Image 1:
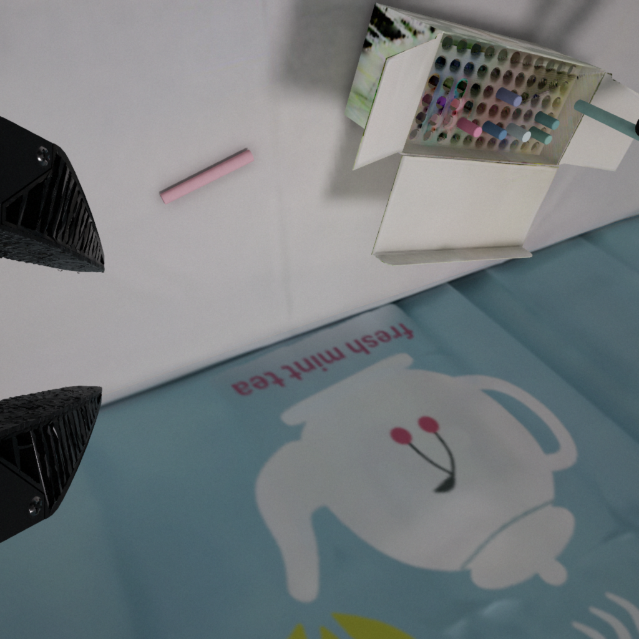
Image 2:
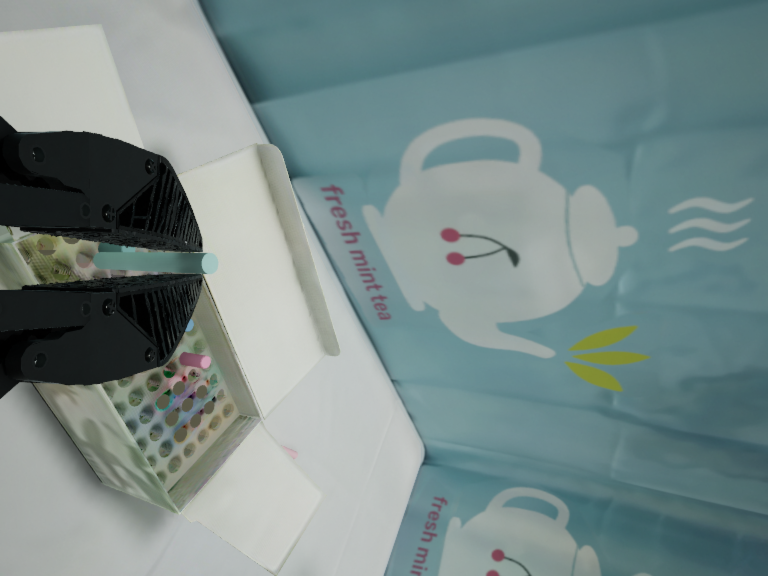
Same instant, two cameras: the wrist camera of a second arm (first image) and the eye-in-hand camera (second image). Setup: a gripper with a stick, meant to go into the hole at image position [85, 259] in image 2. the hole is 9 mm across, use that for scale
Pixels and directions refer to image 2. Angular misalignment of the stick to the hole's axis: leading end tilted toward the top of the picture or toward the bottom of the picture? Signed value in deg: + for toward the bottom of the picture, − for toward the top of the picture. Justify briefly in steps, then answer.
Leading end at (101,260)
50 mm back along its center line: (174,262)
If it were straight, that would be at (173,262)
The difference has a component of 0.1 px toward the top of the picture
At about 2.4 px/mm, that's 0.1 / 2.4 = 0.0 mm
Its rear end leans asin(0.0 / 50) = 0° that way
Final answer: 0

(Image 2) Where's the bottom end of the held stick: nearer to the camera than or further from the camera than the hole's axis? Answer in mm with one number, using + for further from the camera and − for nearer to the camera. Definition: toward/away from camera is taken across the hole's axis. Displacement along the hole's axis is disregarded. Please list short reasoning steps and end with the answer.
Image 2: leading end at (101,260), hole at (85,259)
Image 1: leading end at (577,104), hole at (545,100)
Let g be the gap along the axis, d the offset away from image 2's camera, and s the offset downward in image 2
s ≈ 0.1 mm
In image 2 it looks 6.3 mm out along the axis: 0.49 g + 0.87 d = 6.3
In image 1 it looks 22.1 mm out along the axis: 0.8 g - 0.2 d - 0.56 s = 22.1
Solving: g = 25.9 mm, d = -7.3 mm
Final answer: -7.3

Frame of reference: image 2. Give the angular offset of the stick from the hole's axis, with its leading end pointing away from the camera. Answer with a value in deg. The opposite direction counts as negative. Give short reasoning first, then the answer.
Leading end at (101,260)
50 mm back along its center line: (174,262)
If it were straight, that would be at (173,262)
The difference has a component of 1.7 px further from the camera
At about 2.07 px/mm, that's 1.7 / 2.07 = 0.8 mm
Its rear end leans asin(0.8 / 50) = 1° that way, so its leading end points nearer to the camera
Final answer: -1

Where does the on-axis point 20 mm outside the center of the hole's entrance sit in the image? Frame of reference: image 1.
(565,109)

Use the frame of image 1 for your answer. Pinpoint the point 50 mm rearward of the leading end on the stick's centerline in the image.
(631,130)

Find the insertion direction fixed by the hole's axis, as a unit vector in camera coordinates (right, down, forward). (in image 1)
[-0.48, -0.59, 0.64]

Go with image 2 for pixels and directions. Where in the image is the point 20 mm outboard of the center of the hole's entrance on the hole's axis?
(109,260)

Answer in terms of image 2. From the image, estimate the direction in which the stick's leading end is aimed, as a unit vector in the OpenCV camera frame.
[-0.89, -0.04, 0.45]

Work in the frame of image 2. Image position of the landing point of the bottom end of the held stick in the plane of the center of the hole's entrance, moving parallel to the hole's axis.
(69,259)

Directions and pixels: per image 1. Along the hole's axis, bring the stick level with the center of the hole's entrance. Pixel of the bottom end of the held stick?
(552,93)

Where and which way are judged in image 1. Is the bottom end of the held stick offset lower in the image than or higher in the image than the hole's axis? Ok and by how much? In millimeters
Higher, 6.8 mm

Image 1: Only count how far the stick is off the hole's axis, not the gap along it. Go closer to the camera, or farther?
Closer.

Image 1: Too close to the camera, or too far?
Too far.

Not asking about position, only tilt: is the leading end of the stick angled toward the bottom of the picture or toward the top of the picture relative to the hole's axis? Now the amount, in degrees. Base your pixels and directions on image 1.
Up, 1°
